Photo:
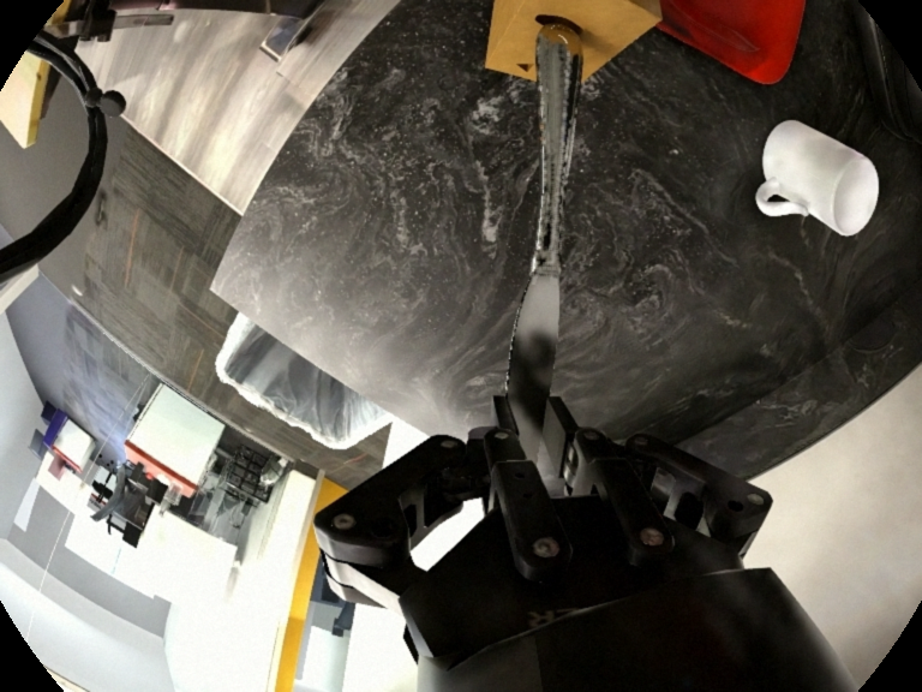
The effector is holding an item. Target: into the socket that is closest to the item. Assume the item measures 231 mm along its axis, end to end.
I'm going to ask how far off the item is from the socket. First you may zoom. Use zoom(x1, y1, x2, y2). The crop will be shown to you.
zoom(450, 0, 630, 180)
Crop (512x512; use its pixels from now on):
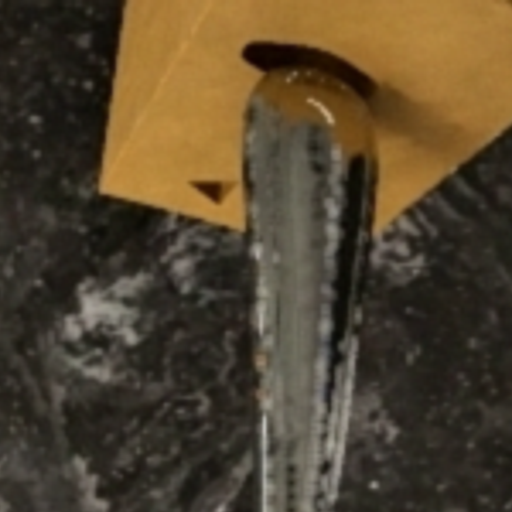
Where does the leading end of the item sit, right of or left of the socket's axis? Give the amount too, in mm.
right, 0.2 mm
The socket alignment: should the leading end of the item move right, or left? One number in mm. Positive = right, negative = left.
-0.2
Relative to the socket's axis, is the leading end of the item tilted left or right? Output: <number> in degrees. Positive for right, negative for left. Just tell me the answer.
-1
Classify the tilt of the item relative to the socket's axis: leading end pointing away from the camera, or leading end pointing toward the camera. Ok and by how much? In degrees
toward, 7 degrees
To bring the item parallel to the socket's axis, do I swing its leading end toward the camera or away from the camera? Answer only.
away
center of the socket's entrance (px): x=310, y=70
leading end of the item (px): x=311, y=72
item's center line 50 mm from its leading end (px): x=306, y=337
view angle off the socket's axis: 47 degrees
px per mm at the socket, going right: 6.4
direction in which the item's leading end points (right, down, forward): [0.07, -0.96, -0.29]
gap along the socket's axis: 0.6 mm
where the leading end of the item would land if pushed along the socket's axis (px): x=312, y=69
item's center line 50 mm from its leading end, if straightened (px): x=299, y=319
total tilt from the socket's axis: 8 degrees
